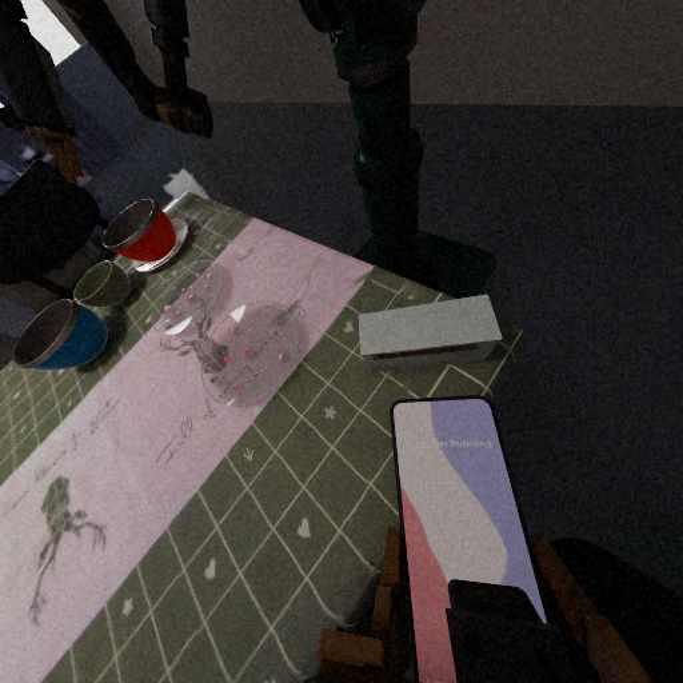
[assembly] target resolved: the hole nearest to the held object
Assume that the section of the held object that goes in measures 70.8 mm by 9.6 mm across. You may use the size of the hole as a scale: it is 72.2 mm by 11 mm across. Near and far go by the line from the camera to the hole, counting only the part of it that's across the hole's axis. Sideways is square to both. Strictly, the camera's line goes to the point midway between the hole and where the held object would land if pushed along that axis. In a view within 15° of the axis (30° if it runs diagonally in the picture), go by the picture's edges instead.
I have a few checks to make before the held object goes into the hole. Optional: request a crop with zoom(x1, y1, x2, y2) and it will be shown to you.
zoom(250, 270, 610, 630)
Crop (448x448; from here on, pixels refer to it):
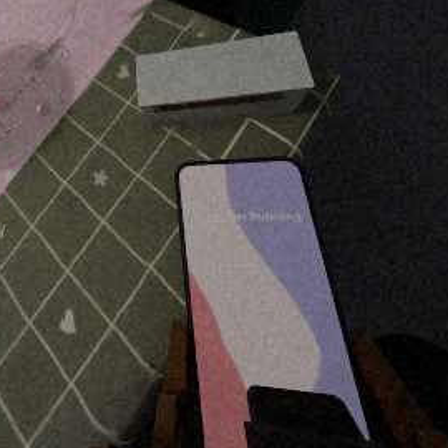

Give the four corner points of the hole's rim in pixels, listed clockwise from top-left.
[161, 106], [273, 94], [269, 100], [163, 111]

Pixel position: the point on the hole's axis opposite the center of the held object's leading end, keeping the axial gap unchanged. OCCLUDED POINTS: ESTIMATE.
[224, 162]

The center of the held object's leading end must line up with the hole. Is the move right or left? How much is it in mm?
5.2 mm left

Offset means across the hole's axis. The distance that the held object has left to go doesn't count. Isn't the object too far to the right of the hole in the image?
Yes

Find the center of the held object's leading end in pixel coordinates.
[232, 159]

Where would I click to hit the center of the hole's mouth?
[214, 103]

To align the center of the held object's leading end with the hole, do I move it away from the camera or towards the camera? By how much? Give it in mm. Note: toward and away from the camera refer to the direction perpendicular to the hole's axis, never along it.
Can't tell exactly from this view: somewhere between 7.0 mm away and 22.0 mm away. I'd look again from closer, or from another side.

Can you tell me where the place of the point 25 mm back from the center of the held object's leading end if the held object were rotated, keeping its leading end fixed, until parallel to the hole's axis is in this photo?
[240, 204]

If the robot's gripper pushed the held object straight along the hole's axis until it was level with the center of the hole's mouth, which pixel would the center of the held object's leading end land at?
[221, 97]

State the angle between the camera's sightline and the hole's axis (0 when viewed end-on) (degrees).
70

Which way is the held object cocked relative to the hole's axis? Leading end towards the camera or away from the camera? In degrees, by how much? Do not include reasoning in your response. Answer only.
0 degrees

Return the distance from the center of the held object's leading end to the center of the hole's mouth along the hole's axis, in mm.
40.5
